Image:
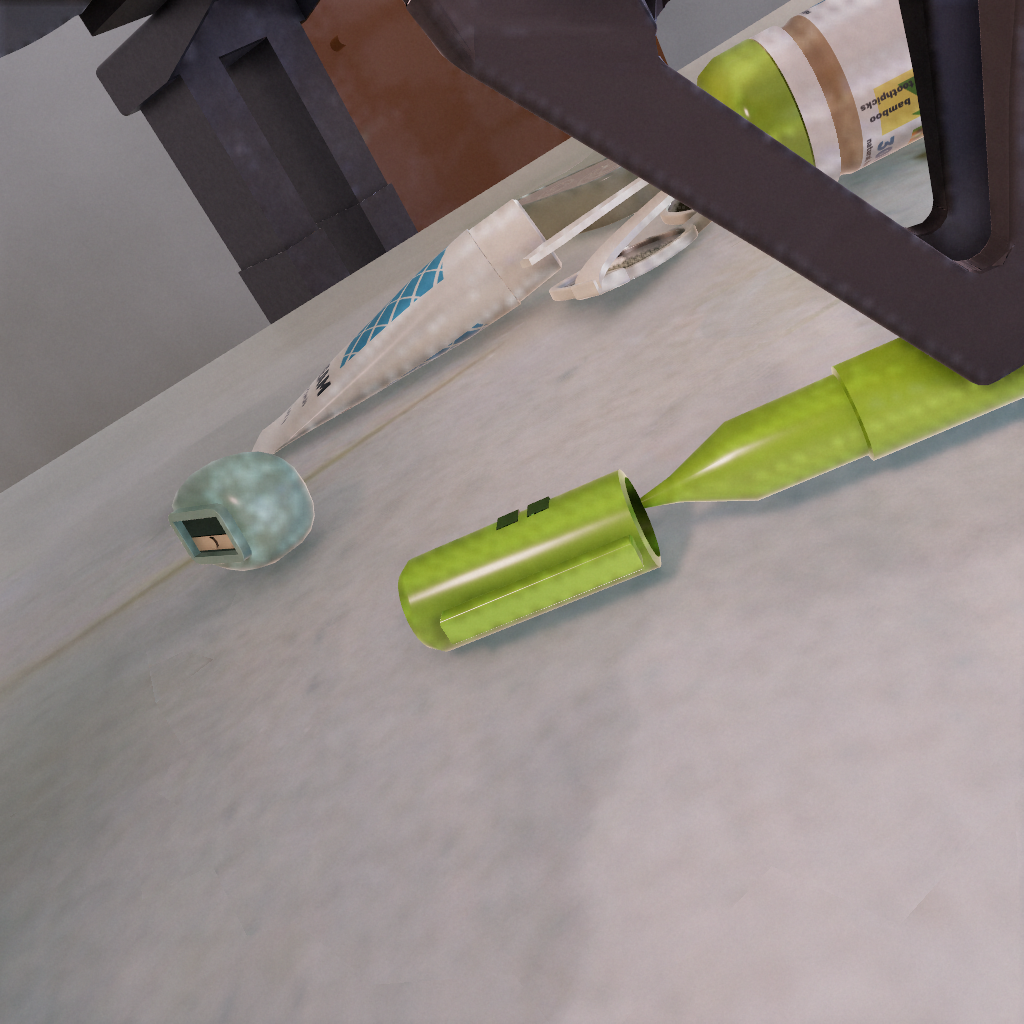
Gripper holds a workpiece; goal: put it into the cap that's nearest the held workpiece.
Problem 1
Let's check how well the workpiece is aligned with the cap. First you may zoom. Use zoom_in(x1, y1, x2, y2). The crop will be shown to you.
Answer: zoom_in(570, 360, 850, 640)
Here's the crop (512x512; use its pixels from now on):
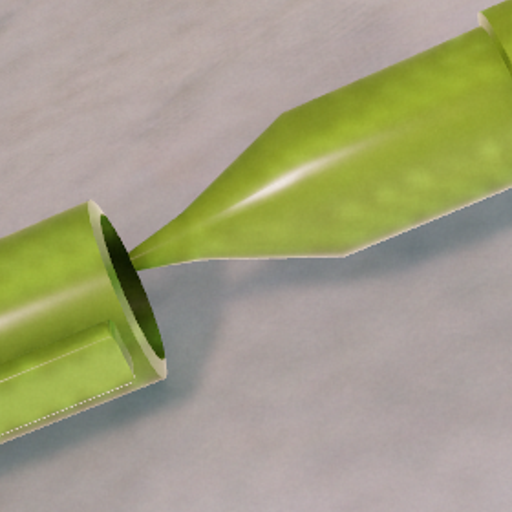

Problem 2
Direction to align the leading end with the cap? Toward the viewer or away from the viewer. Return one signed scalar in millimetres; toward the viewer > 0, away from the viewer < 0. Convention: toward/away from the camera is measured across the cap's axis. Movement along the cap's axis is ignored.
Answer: -1

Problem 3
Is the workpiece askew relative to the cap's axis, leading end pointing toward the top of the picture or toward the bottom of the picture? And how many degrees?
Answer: 0°
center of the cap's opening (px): (132, 286)
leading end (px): (132, 261)
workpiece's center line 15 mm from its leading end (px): (312, 184)
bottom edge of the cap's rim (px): (163, 360)
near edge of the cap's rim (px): (122, 291)
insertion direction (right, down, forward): [-0.89, 0.38, 0.25]
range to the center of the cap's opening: 14.0 cm
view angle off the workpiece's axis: 83°
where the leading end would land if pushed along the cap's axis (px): (121, 266)
